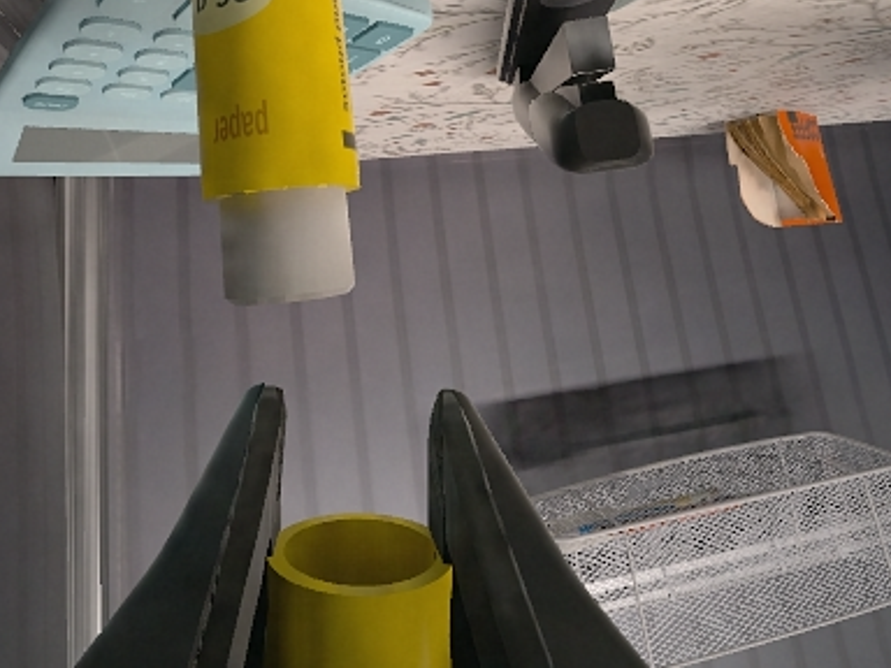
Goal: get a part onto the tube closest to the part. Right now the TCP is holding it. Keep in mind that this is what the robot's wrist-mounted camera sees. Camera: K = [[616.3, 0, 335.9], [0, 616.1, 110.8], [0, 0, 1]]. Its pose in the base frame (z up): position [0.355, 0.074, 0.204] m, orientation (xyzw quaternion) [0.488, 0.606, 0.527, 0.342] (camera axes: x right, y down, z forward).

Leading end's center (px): (360, 548)
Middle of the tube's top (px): (290, 297)
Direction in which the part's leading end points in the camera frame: [0.00, -0.97, 0.25]
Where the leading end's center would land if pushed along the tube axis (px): (335, 293)
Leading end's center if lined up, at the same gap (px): (311, 551)
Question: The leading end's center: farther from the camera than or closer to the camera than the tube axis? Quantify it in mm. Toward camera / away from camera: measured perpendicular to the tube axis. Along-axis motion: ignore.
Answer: Unclear from this view: probably between 5.0 mm closer and 13.0 mm farther. I'd look again from closer, or from another side.
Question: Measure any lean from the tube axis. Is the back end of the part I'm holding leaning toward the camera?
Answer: Yes.
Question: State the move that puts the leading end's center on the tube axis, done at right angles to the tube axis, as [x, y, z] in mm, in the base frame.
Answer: [2.7, -6.2, 0.0]
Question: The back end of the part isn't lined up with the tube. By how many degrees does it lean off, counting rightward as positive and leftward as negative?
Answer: -6°
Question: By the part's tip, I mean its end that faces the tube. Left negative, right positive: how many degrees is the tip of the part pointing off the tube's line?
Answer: 6°
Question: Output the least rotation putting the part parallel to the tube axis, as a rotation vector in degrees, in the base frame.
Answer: [-6, 0, 0]
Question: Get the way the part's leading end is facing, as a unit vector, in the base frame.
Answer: [0.01, 0.11, -0.99]
